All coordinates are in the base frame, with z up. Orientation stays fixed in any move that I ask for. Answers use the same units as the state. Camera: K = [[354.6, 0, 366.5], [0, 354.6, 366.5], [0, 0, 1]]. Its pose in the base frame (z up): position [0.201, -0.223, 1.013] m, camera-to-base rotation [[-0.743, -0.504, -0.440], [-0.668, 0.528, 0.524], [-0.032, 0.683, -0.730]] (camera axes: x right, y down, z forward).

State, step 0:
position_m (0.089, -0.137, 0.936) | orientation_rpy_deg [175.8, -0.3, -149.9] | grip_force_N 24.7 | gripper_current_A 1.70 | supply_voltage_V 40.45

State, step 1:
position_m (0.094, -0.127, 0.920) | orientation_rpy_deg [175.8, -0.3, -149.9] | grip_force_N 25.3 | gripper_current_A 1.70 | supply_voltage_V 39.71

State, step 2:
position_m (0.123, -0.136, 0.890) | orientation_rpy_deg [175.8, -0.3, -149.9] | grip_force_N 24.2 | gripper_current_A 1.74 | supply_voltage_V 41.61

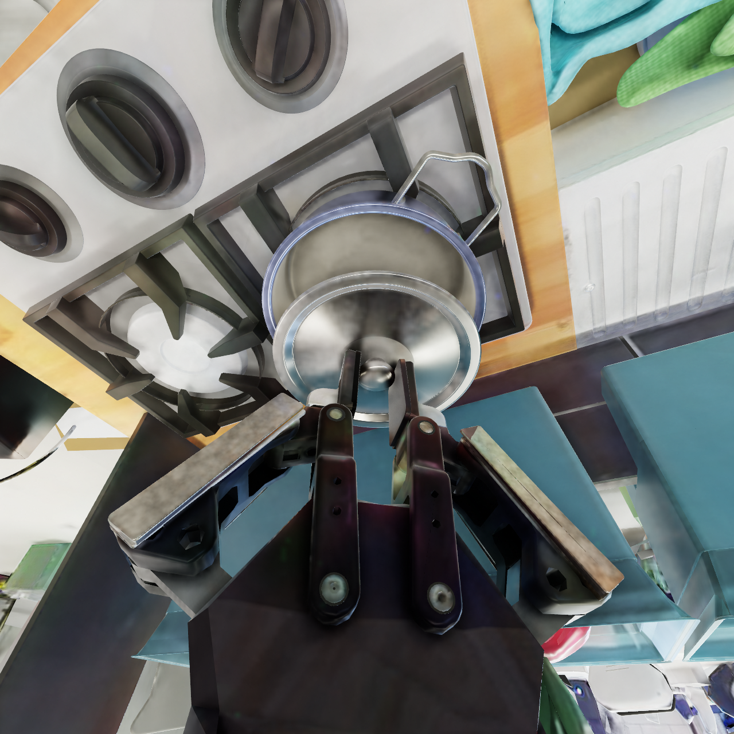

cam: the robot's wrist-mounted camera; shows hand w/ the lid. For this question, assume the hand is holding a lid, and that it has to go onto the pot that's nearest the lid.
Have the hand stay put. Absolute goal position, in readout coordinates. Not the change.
(0.123, -0.136, 0.890)
